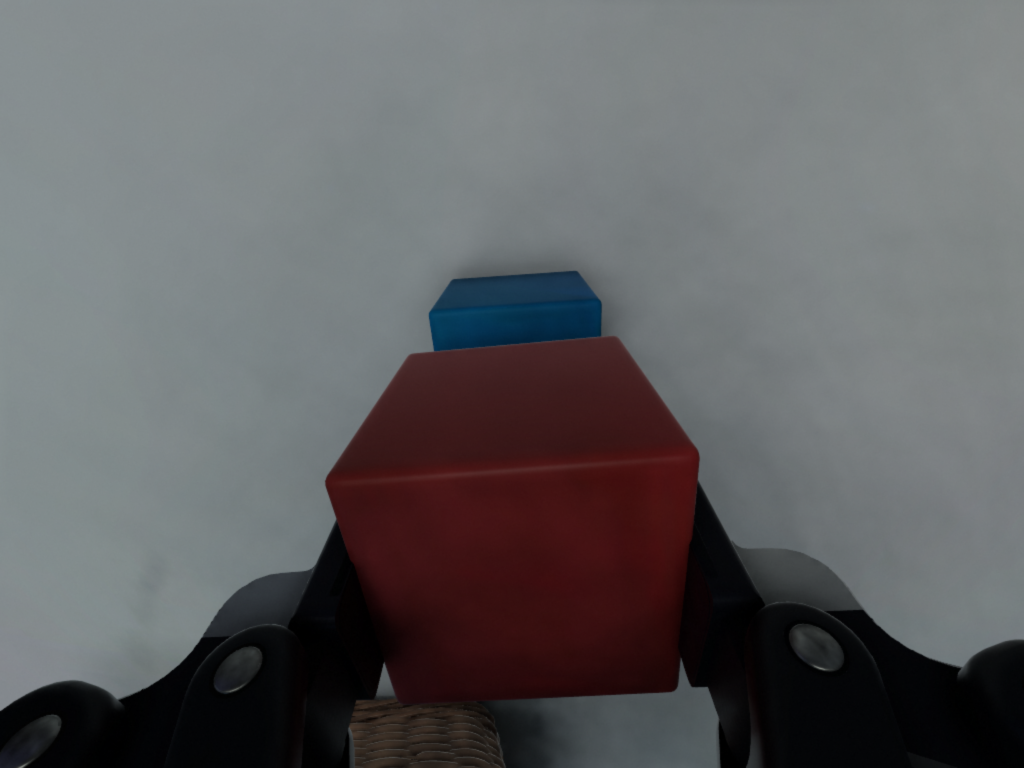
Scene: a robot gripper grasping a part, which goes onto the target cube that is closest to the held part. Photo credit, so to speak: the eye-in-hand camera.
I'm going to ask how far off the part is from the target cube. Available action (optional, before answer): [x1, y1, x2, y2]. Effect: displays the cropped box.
[340, 110, 820, 590]
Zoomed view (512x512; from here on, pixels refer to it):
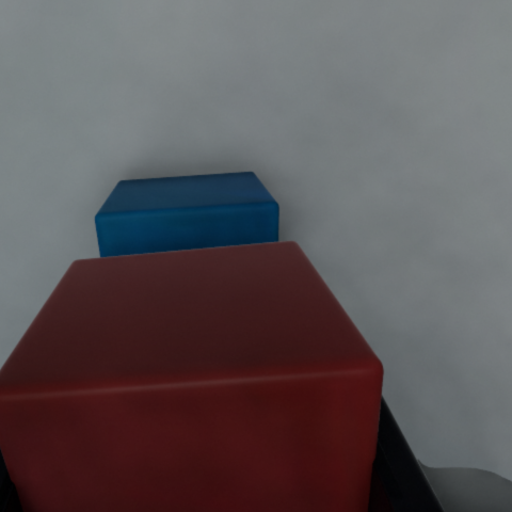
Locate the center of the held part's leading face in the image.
x=193, y=346
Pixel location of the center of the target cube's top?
x=191, y=293
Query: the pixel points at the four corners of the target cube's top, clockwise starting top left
x=92, y=214, x=280, y=202, x=277, y=362, x=116, y=371
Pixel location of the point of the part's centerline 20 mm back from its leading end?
x=193, y=397
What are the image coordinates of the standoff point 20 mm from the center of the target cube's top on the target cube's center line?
x=192, y=327
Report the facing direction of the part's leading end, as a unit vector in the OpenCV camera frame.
[0.01, -0.41, 0.91]
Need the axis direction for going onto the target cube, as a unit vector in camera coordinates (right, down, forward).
[0.00, -0.41, 0.91]
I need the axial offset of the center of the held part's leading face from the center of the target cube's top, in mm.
24.9
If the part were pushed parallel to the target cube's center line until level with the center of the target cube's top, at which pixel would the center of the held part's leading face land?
x=191, y=301
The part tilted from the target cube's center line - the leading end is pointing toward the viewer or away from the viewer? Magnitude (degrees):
0.5 degrees away
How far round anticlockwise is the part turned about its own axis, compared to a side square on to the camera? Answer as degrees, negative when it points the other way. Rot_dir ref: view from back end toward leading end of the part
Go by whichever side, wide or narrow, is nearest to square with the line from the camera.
4.3
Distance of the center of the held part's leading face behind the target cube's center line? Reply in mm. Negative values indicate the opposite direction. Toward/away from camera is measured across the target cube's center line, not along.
2.3
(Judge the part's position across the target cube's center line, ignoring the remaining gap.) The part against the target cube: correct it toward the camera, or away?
toward the camera
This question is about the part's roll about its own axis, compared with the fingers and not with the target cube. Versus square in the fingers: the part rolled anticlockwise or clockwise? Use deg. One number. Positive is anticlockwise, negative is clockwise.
1.0
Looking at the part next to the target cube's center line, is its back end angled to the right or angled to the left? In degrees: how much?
0.4 degrees left
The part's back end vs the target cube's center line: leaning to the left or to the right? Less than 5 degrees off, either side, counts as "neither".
neither
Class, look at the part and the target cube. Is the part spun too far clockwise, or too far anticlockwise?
anticlockwise
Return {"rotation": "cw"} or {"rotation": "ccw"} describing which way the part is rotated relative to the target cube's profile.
{"rotation": "ccw"}
